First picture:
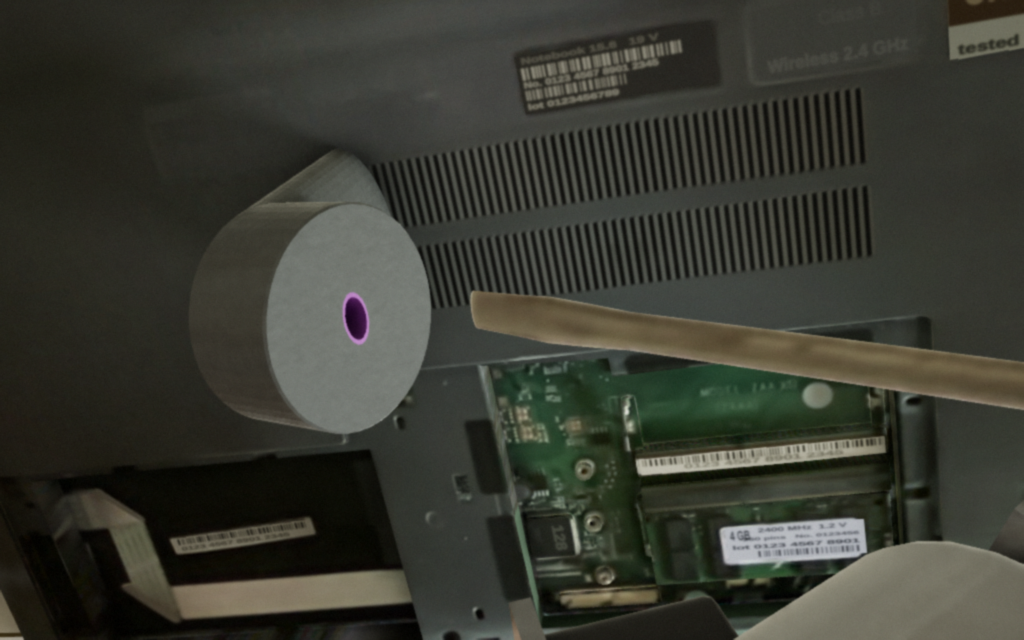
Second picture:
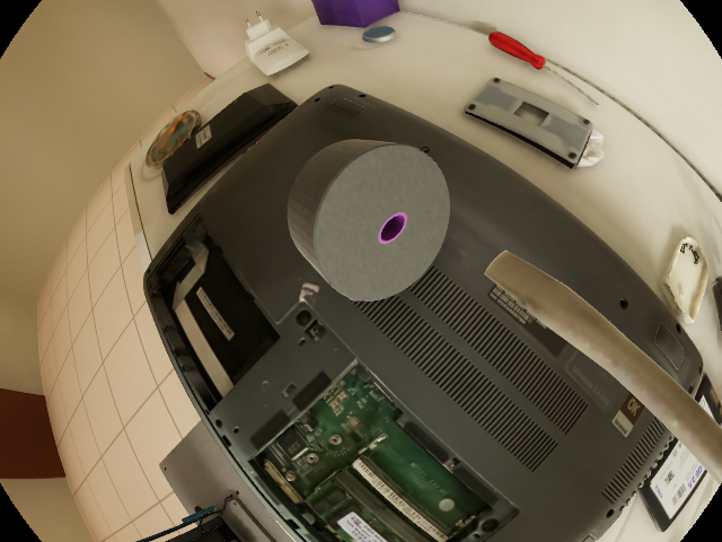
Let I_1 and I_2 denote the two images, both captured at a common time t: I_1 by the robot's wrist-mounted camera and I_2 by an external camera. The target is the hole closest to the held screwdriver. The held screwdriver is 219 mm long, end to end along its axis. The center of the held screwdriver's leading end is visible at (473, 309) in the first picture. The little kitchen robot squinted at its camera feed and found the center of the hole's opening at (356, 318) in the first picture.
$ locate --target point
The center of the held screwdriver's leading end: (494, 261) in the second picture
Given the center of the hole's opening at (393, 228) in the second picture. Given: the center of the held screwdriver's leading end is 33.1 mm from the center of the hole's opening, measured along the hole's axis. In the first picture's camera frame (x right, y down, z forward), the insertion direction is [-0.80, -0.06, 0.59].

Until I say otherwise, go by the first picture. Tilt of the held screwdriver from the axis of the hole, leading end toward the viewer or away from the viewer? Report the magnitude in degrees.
4.4° toward
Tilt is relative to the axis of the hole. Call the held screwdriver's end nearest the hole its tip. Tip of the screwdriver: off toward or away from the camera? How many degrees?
Toward, 4.4°
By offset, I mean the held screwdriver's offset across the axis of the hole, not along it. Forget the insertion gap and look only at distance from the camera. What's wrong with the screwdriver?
Too close to the camera.
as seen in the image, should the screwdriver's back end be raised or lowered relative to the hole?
it should be raised.
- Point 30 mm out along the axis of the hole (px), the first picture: (467, 327)
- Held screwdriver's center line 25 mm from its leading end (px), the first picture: (591, 324)
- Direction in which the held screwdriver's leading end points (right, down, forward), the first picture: [-0.84, -0.11, 0.53]
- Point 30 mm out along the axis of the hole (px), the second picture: (473, 271)
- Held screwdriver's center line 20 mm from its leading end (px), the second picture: (570, 314)
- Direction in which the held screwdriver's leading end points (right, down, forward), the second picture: [-0.47, -0.50, 0.73]
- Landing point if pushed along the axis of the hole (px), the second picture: (401, 216)
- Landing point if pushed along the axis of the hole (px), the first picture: (349, 300)
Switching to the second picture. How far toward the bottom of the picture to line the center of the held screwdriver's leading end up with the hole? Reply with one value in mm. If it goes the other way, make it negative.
4.1
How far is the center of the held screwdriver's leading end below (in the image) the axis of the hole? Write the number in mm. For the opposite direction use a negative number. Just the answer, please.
-4.1
